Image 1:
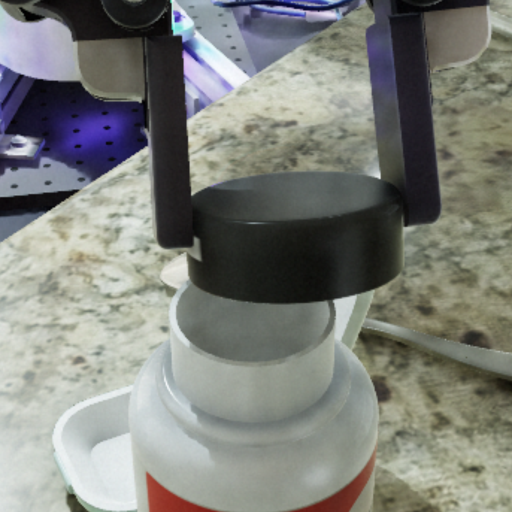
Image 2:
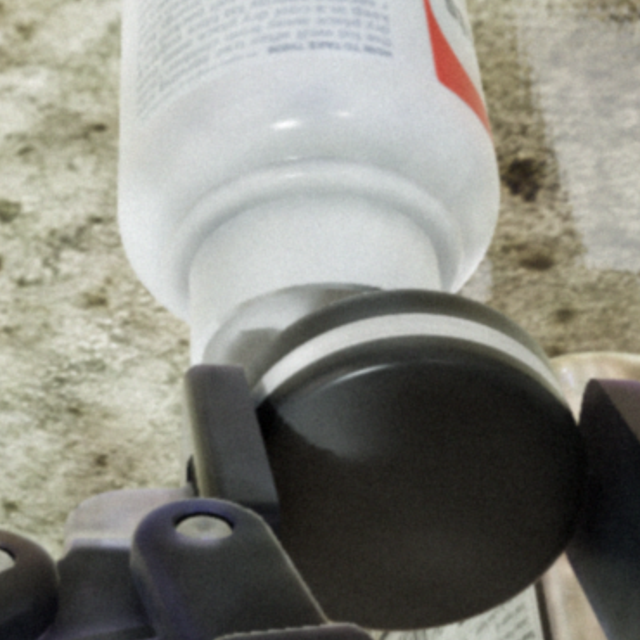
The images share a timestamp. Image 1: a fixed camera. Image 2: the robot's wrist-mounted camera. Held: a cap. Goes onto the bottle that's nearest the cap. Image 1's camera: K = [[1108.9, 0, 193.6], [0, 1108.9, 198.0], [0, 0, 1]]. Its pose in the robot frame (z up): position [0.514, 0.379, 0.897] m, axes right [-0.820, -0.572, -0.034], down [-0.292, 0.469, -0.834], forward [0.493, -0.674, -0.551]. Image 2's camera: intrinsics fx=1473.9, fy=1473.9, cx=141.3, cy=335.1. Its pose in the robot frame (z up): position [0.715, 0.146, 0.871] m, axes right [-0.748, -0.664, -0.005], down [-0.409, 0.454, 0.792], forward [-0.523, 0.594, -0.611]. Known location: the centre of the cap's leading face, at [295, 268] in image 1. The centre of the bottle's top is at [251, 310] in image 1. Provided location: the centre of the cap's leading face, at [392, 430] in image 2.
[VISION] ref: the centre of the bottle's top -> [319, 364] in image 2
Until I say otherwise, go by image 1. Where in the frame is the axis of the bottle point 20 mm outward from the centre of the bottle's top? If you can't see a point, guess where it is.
[251, 224]
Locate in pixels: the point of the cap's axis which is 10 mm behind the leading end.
[292, 216]
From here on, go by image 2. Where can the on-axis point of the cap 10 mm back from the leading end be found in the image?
[404, 482]
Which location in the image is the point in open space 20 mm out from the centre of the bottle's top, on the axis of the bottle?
[330, 505]
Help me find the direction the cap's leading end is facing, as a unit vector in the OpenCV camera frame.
[0.01, -0.54, 0.84]
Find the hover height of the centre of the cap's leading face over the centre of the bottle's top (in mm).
9
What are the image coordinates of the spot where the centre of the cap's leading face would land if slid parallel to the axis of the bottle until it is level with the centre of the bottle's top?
[385, 367]
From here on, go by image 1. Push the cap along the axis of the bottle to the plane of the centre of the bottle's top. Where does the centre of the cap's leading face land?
[294, 307]
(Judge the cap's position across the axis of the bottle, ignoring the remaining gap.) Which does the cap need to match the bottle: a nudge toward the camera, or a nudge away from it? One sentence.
It needs a nudge toward the camera.
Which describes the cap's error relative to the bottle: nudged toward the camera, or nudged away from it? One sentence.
It's nudged away from the camera.
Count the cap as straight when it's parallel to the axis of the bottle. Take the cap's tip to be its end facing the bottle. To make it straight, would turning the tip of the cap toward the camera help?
No
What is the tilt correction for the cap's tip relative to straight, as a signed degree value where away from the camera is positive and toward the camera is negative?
+19°
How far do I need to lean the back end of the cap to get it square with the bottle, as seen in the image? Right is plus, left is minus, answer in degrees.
4°
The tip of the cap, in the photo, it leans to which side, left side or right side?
right
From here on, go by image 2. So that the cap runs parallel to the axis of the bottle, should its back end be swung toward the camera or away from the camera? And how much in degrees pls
20° away
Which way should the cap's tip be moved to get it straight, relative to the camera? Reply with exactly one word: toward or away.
toward
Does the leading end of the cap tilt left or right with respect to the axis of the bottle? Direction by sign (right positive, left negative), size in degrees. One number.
-3
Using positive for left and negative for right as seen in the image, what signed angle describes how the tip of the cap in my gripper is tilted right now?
3°
